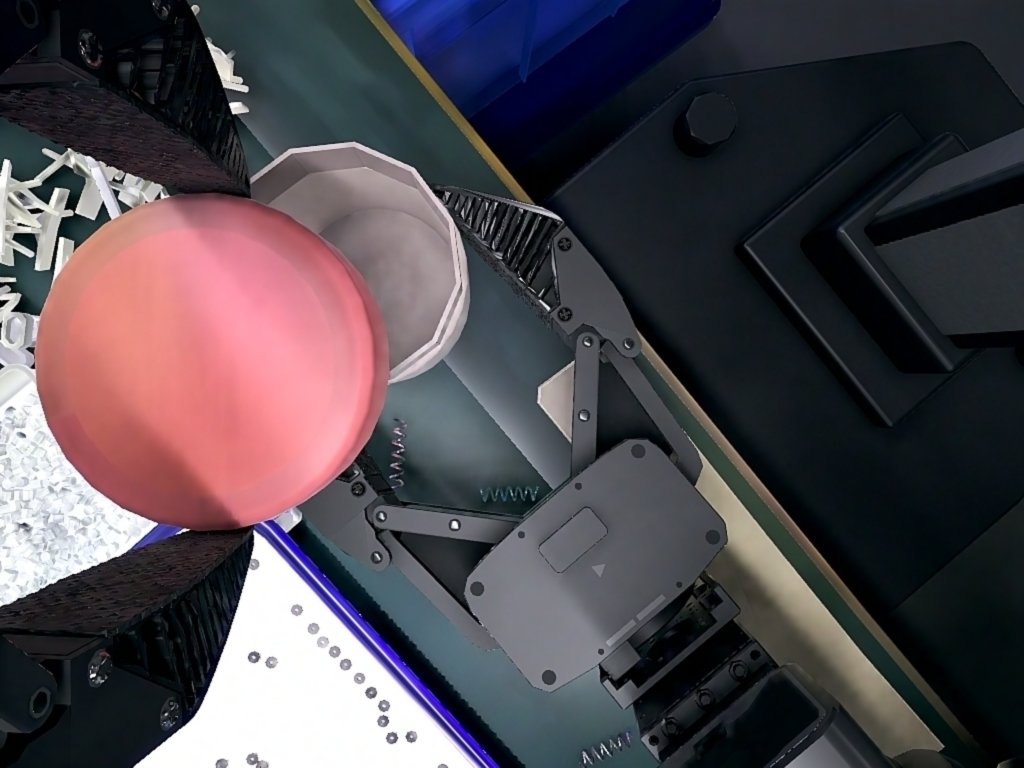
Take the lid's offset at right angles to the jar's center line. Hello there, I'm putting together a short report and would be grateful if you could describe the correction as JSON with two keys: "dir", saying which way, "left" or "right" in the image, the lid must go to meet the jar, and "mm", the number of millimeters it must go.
{"dir": "right", "mm": 21.9}

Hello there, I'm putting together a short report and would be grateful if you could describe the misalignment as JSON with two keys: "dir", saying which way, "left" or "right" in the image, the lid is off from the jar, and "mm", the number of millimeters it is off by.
{"dir": "left", "mm": 21.9}

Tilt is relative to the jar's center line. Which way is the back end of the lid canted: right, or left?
It's canted left.

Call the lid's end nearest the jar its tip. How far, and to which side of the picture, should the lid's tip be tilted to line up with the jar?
2° to the left

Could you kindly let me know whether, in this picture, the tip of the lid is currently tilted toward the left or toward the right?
The tip is tilted toward the right.

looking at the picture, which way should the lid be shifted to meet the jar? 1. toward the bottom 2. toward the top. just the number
2
